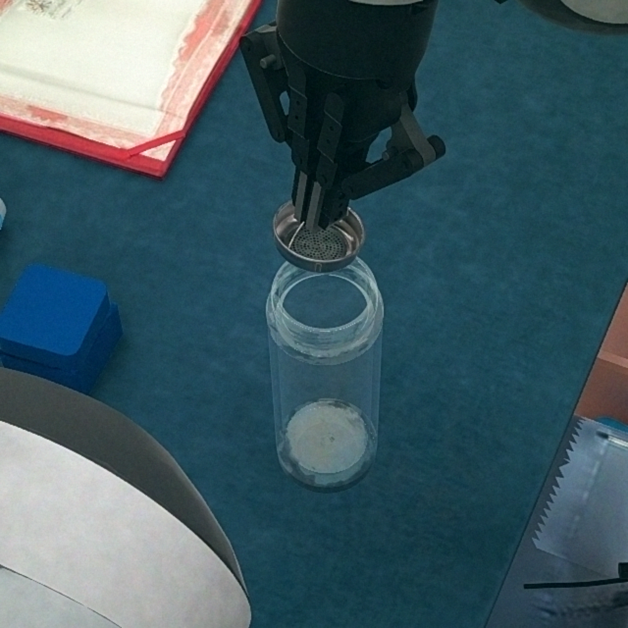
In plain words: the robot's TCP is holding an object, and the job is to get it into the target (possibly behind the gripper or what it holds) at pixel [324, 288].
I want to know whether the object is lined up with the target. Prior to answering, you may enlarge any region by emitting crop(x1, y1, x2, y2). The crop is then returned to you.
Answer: crop(210, 180, 440, 410)
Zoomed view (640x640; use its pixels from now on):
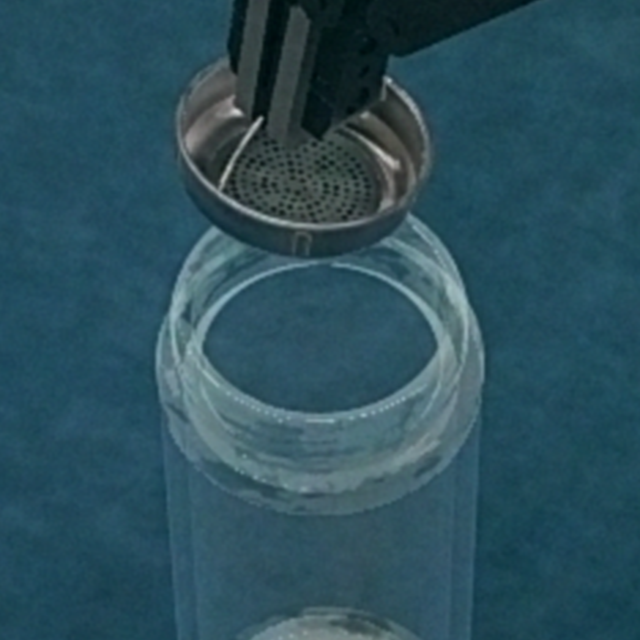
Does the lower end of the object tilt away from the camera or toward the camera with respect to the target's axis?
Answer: toward
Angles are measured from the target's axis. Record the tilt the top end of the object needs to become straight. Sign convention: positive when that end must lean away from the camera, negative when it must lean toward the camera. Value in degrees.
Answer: -8°
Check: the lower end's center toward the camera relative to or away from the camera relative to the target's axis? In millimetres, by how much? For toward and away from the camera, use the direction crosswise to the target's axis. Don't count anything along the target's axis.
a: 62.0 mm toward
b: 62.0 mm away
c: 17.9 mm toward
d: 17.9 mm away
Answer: d
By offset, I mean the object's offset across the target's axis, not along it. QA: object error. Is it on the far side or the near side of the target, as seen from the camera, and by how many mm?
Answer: Far side, 17.9 mm
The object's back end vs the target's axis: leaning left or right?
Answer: right
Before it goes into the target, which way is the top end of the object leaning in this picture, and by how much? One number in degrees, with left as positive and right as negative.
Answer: -8°
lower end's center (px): (294, 186)
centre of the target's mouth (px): (319, 303)
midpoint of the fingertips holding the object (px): (300, 86)
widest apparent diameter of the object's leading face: 215 px
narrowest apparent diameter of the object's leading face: 151 px
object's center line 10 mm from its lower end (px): (301, 151)
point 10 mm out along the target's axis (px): (319, 275)
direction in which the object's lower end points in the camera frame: [-0.13, 0.66, 0.74]
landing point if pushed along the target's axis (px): (295, 231)
